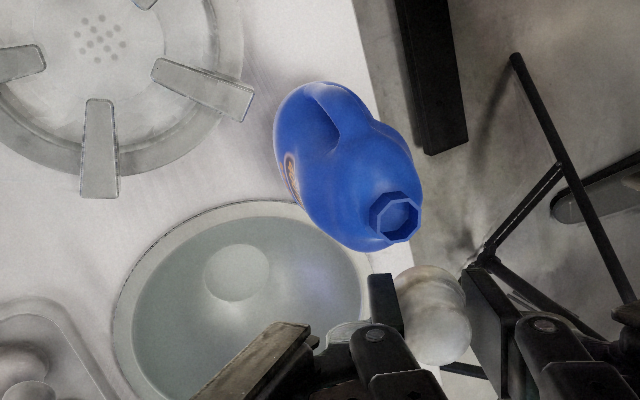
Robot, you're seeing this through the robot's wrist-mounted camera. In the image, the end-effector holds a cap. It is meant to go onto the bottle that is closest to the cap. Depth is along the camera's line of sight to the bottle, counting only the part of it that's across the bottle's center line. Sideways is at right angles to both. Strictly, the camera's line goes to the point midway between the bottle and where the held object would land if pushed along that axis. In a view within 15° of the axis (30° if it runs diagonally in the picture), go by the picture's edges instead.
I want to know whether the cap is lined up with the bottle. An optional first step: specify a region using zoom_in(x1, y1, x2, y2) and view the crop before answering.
zoom_in(290, 130, 550, 390)
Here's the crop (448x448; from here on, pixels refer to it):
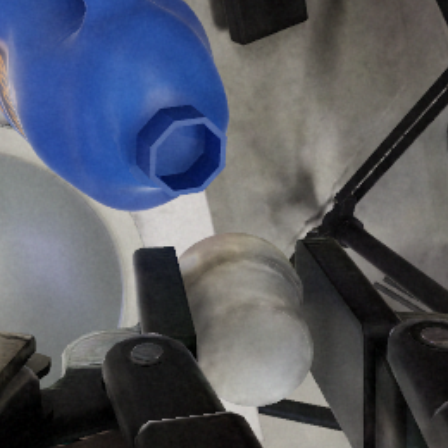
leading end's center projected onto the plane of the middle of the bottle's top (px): (147, 199)
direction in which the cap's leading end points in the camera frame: [0.02, -0.25, 0.97]
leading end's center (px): (230, 293)

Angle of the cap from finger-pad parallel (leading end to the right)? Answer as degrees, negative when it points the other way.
1

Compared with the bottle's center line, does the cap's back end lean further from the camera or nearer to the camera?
nearer
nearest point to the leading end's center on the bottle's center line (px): (280, 243)
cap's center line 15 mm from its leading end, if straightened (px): (271, 339)
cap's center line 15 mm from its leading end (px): (244, 331)
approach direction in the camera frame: [-0.30, -0.37, 0.88]
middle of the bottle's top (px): (188, 157)
